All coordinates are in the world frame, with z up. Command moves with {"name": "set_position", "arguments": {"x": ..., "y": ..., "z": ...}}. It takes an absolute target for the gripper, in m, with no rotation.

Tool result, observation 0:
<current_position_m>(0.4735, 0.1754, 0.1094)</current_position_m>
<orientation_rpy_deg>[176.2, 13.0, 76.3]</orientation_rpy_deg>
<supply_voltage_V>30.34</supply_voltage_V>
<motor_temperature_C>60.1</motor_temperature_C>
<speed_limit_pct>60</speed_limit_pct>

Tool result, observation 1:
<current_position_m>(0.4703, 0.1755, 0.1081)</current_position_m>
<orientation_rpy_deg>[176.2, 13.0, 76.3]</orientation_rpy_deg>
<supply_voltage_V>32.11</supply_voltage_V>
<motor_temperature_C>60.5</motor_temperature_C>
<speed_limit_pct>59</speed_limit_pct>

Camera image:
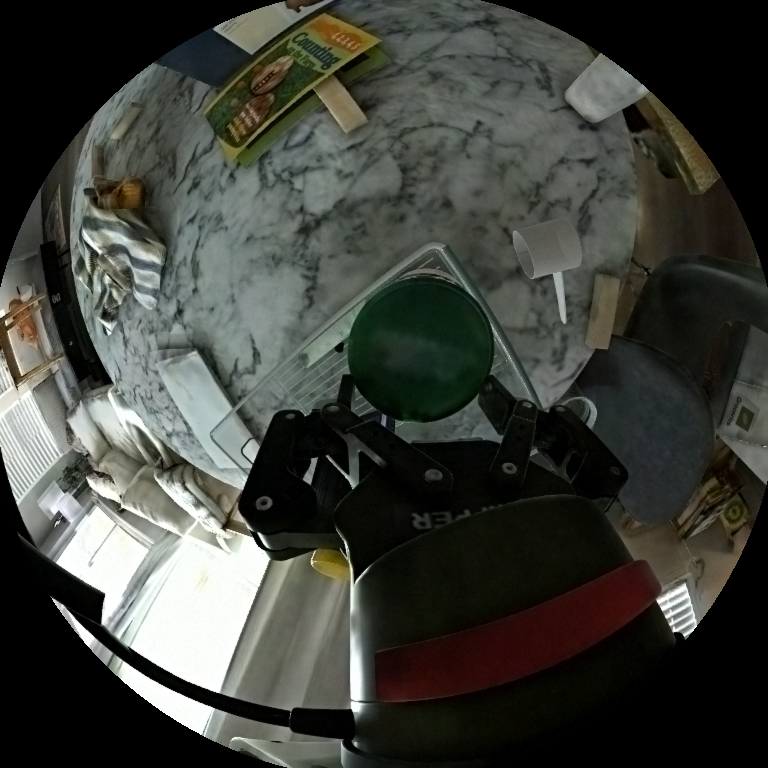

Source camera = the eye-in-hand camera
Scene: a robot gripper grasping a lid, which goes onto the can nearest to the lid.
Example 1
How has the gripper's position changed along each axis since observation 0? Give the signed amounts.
(-0.0032, 0.0001, -0.0013)
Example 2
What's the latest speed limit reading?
59%
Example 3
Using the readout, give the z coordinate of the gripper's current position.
0.1081
